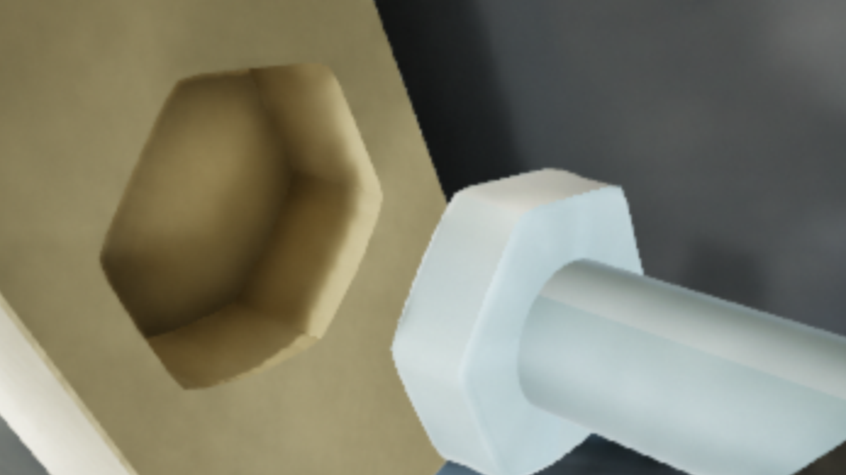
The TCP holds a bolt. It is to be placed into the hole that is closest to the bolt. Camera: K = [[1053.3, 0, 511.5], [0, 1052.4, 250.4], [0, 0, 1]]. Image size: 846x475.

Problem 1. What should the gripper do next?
Move the bolt 15.7 mm toward the viewer. Then slide it straight in.
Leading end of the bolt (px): [485, 304]
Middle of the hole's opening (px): [257, 224]
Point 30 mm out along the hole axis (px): [443, 290]
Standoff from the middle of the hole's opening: 24.2 mm
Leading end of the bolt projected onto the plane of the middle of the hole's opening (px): [345, 255]
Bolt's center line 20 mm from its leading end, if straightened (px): [628, 355]
